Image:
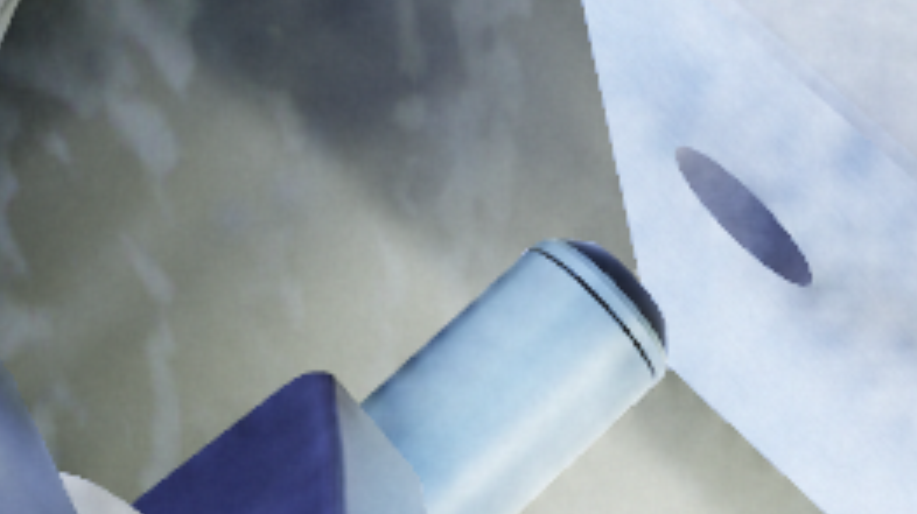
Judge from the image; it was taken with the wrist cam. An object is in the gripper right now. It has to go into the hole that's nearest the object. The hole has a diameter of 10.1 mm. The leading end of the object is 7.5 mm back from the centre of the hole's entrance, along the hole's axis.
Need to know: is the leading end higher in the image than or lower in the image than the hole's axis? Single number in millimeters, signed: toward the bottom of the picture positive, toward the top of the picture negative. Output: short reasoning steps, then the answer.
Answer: Leading end at [630, 280], hole at [742, 217]
Gap along the axis ≈ 7.5 mm
Pushed straight in, it lands at [734, 179]
Its miss has a component of 32.6 px toward the top of the picture
Scale that way ≈ 19.26 px/mm
Offset = 32.6 / 19.26 = 1.7 mm
Answer: -1.7
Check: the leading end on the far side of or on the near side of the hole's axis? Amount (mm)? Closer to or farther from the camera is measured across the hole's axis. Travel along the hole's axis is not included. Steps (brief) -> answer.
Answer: Leading end at [630, 280], hole at [742, 217]
Gap along the axis ≈ 7.5 mm
Pushed straight in, it lands at [734, 179]
Its miss has a component of 20.1 px to the near side
Scale that way ≈ 4.71 px/mm
Offset = 20.1 / 4.71 = 4.3 mm
Answer: near side, 4.3 mm
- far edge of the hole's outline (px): [726, 231]
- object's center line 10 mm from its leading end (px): [485, 415]
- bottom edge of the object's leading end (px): [687, 341]
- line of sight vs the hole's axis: 76°
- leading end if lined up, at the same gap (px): [643, 314]
